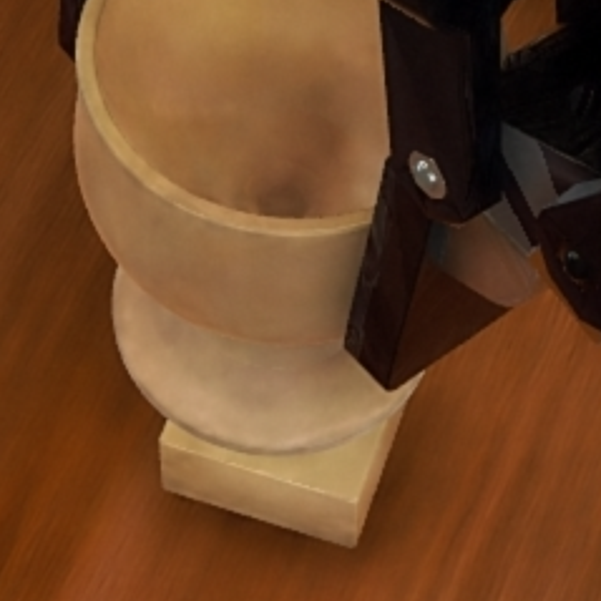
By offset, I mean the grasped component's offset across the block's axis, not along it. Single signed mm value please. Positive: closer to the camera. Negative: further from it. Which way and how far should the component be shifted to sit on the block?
-3.9
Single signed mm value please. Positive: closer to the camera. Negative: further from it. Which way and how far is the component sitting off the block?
3.9
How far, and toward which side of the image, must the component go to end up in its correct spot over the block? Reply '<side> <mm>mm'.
right 2.5mm
